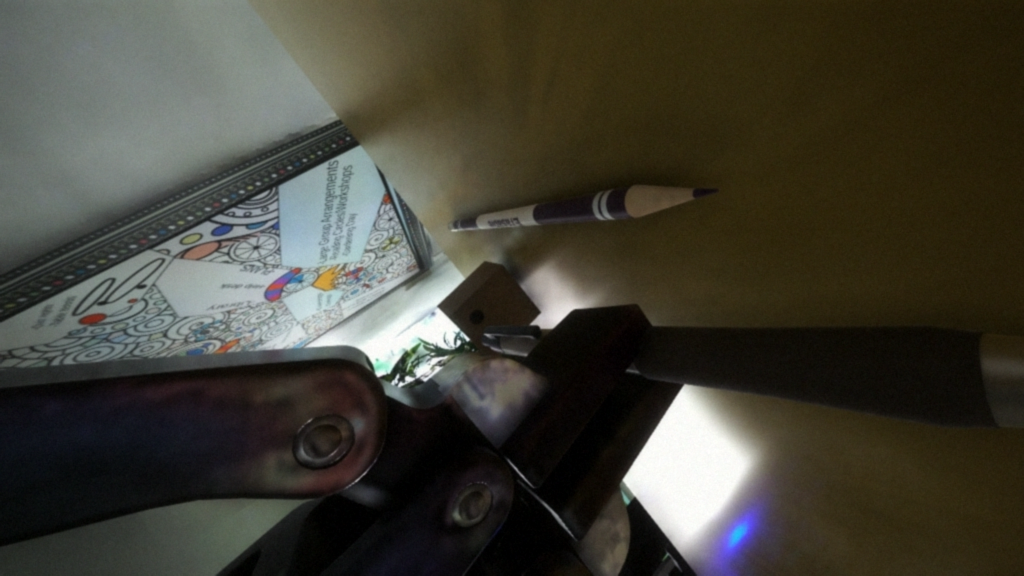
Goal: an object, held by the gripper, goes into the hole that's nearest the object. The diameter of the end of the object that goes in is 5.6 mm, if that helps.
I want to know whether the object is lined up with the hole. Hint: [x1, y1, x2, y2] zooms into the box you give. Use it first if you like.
[440, 290, 540, 390]
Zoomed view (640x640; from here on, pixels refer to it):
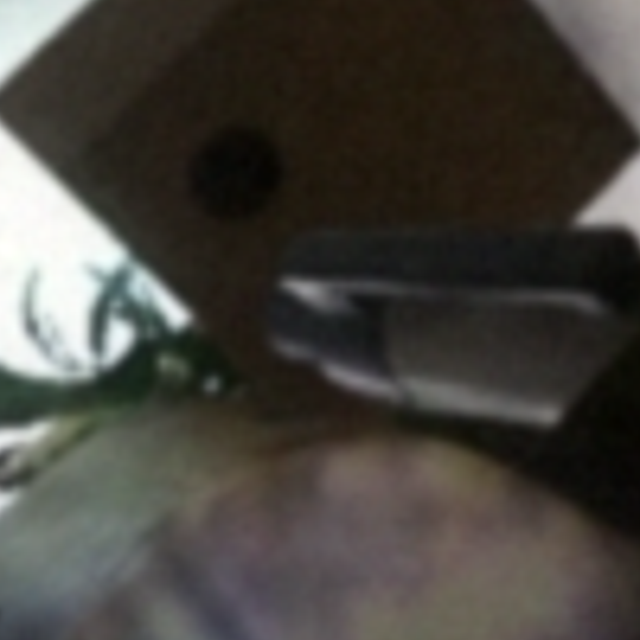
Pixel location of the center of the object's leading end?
[297, 316]
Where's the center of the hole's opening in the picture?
[236, 174]
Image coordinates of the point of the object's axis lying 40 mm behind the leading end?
[597, 338]
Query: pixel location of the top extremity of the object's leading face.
[292, 275]
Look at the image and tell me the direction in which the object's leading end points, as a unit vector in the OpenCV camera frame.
[-0.46, 0.12, 0.88]
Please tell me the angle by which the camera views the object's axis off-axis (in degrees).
22.7°
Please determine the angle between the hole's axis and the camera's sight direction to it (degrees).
23.0°
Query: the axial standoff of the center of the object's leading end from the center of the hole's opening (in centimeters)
3.37 cm
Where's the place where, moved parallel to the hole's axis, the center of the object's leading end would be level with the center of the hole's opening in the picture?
[160, 197]
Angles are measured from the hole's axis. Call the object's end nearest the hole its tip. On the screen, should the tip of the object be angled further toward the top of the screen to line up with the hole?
Yes
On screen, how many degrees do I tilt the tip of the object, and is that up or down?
15.1°, up
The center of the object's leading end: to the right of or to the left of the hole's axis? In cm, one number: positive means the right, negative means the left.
-0.67
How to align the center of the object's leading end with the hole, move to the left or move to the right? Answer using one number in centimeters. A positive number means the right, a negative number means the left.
0.67
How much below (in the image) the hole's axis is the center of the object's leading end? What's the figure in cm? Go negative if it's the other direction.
0.13
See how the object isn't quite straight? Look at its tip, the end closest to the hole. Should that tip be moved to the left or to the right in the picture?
Right
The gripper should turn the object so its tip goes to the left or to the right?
So the tip goes to the right.
